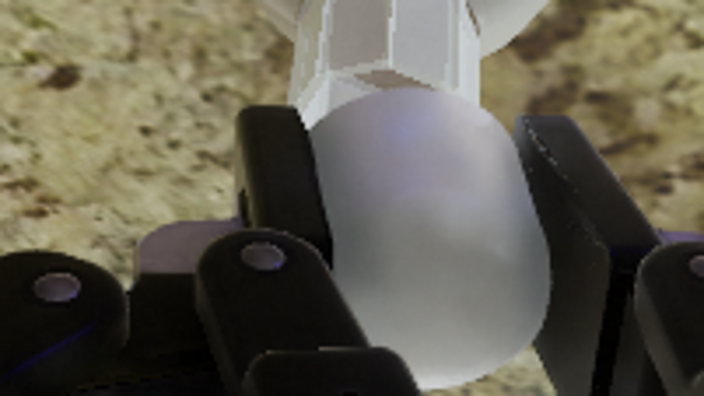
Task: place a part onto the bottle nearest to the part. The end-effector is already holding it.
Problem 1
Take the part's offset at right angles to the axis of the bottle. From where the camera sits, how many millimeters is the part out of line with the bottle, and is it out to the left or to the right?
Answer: 2.8 mm, to the right
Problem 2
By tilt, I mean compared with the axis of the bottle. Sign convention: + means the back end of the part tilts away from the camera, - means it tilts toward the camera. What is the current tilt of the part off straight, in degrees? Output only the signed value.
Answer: -9
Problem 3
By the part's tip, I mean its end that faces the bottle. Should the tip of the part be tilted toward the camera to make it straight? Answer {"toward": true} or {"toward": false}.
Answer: {"toward": true}
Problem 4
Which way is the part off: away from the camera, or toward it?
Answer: away
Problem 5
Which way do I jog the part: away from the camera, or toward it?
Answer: toward
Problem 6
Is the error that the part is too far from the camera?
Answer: Yes
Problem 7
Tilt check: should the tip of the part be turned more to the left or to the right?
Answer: right
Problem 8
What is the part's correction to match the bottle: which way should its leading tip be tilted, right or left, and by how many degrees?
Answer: Right, 10 degrees
